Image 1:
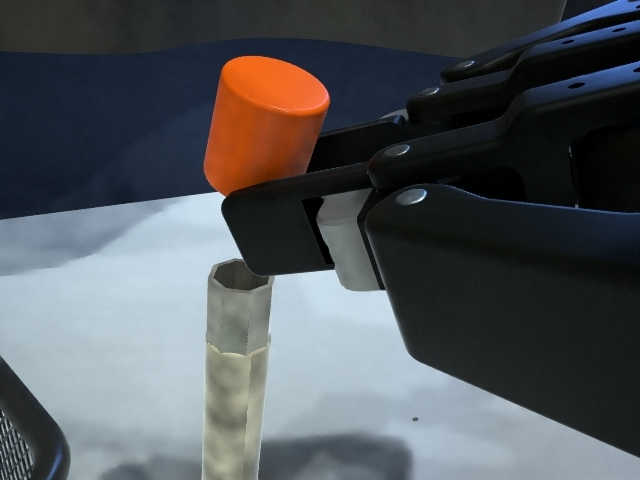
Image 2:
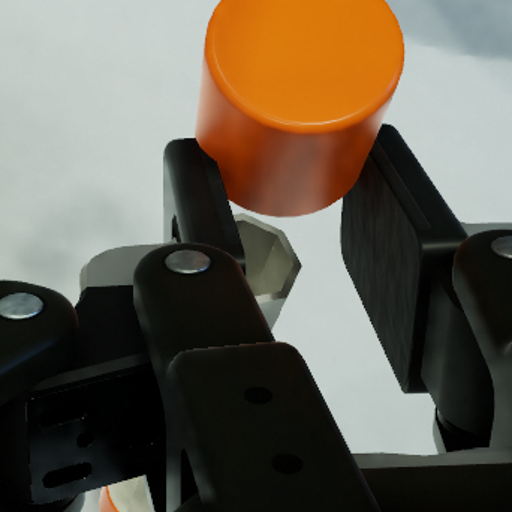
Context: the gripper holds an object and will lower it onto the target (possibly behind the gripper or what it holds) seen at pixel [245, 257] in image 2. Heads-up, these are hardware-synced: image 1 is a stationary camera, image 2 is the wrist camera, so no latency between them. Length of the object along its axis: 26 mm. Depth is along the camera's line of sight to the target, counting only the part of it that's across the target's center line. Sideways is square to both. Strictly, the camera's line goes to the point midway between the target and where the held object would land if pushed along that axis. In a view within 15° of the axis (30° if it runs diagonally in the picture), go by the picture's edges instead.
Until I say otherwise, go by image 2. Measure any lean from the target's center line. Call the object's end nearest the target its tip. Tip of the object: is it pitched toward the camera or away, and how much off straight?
Away, 18°
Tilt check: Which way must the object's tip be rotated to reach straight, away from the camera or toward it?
The tip must be rotated 18° toward the camera.
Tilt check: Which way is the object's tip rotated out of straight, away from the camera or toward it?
The tip is rotated 18° away from the camera.
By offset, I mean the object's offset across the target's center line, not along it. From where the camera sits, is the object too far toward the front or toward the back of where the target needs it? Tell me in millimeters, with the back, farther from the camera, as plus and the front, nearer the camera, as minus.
-3 mm
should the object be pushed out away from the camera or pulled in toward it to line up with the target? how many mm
pushed out away from the camera, 3 mm
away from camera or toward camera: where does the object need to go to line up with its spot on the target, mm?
away from camera, 3 mm
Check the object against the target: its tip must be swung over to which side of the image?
Left
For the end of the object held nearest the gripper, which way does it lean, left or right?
left
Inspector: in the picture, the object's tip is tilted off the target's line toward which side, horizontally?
Right
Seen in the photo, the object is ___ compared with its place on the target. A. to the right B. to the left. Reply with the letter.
B
